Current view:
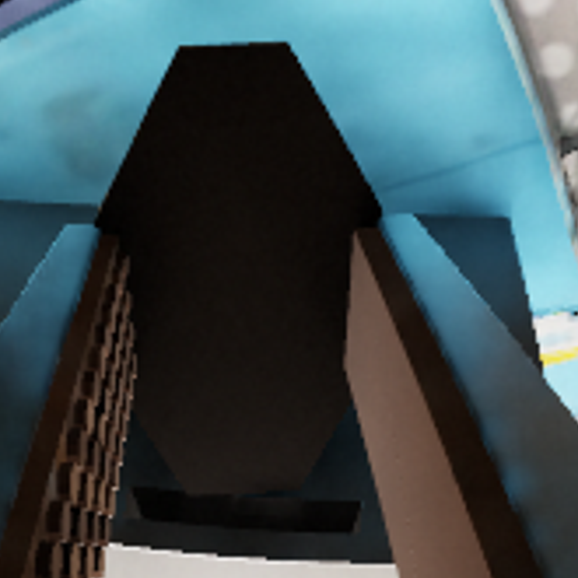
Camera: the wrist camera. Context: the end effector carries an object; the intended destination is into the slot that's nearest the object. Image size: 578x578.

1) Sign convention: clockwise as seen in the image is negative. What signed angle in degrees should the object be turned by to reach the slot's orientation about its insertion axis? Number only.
-8.6
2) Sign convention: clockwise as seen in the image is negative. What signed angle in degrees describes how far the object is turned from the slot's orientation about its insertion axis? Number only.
8.6
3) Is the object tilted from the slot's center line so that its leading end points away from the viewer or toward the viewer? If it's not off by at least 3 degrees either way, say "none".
toward
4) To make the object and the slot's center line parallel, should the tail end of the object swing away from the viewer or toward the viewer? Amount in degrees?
21.9 degrees toward
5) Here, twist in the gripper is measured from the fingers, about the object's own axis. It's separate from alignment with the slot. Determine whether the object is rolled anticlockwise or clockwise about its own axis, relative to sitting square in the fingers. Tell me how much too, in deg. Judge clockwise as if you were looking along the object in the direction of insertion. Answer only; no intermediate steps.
1.0 degrees anticlockwise
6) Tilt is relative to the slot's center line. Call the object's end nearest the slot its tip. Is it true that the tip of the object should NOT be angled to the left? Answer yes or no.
yes
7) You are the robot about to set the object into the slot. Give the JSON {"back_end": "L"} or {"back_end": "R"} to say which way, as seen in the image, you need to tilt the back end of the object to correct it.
{"back_end": "L"}
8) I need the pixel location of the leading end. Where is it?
(243, 489)
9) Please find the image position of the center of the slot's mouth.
(242, 512)
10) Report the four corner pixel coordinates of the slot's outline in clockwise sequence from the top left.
(129, 485), (362, 500), (361, 534), (123, 517)
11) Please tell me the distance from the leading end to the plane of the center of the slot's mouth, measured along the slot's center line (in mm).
4.5
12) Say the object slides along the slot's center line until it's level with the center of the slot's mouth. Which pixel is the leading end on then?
(243, 501)
